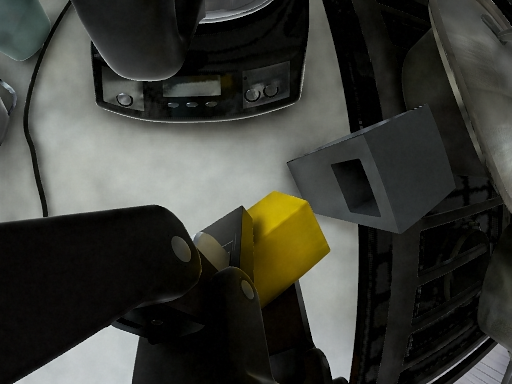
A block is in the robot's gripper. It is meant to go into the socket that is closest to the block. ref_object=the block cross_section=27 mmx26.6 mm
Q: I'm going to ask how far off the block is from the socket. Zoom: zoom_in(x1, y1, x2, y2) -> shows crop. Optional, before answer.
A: zoom_in(190, 90, 390, 290)
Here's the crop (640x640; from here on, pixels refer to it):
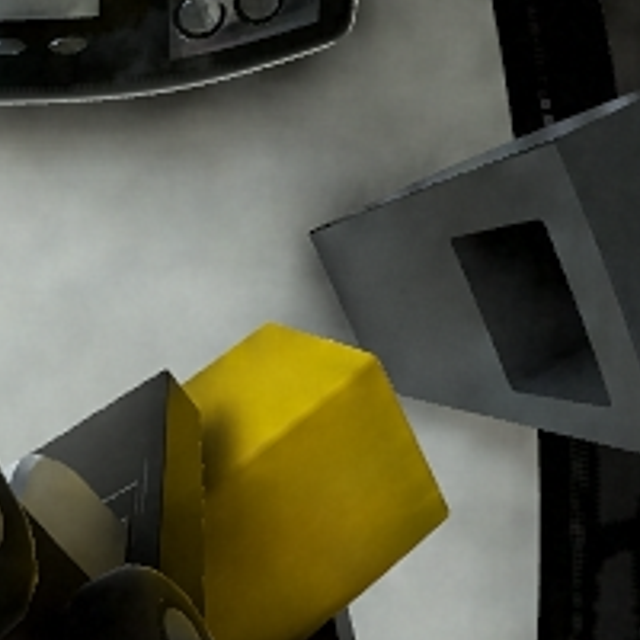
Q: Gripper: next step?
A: Tilt the block's rear end 11 degrees up in the image and 5 degrees away from the camera, pivoting on its leading end. Twist it 14 degrees counterclockwise, as seen from its rear end. Move the block 1 mm up in the image. Then slide it straight in.
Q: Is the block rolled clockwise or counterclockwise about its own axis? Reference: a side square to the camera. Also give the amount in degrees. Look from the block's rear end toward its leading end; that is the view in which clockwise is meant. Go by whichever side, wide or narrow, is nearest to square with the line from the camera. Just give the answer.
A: 32 degrees clockwise
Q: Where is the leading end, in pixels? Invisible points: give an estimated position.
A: [359, 412]
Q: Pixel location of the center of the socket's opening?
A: [526, 315]
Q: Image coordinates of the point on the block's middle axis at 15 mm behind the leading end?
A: [272, 481]
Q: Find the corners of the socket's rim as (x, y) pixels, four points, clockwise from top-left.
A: [448, 238], [542, 217], [613, 408], [511, 391]
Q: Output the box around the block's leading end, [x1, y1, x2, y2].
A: [268, 317, 455, 516]
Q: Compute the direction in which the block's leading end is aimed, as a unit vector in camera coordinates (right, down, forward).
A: [0.79, -0.57, 0.25]
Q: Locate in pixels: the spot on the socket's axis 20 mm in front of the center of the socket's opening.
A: [414, 378]
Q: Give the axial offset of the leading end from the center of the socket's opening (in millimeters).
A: 29
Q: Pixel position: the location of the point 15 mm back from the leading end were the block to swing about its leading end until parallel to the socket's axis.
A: [260, 464]
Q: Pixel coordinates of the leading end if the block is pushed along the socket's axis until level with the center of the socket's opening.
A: [527, 318]
